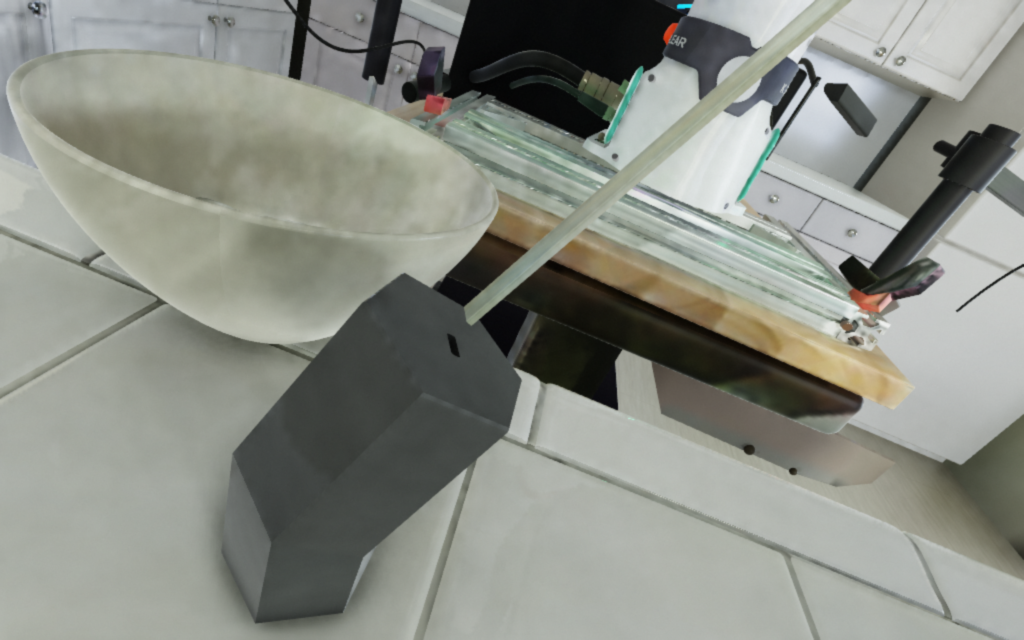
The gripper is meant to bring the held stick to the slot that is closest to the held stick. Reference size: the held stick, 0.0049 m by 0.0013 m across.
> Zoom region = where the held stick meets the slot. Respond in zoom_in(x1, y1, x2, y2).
zoom_in(350, 180, 580, 410)
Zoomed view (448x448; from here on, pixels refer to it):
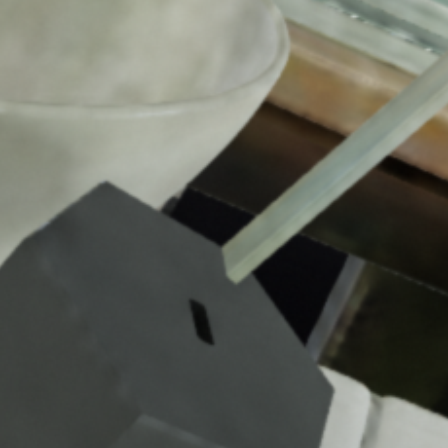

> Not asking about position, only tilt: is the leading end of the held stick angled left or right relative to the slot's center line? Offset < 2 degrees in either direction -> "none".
left

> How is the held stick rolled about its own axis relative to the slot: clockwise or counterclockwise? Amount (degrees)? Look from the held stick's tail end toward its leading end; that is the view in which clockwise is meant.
clockwise, 8 degrees

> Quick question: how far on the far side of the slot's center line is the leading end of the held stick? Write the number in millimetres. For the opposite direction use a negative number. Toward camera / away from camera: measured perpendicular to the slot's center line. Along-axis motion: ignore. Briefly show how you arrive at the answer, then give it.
Leading end at (229, 265), slot at (201, 321)
Gap along the axis ≈ 6.5 mm
Pushed straight in, it lands at (181, 313)
Its miss has a component of 7.8 px toward the camera
Scale that way ≈ 5.02 px/mm
Offset = 7.8 / 5.02 = 1.6 mm
Final answer: -1.6

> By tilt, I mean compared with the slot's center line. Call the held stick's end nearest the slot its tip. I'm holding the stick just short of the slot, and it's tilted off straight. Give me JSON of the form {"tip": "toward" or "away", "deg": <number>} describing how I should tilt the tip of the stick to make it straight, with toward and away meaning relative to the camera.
{"tip": "away", "deg": 4}

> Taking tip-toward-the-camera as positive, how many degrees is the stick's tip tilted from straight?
4 degrees

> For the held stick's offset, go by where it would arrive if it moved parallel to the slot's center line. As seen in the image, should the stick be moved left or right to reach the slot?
Right
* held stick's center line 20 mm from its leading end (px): (406, 111)
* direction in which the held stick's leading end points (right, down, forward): [-0.74, 0.62, 0.26]
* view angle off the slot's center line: 64 degrees
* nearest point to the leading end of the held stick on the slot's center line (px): (248, 274)
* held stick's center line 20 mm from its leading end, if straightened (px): (391, 99)
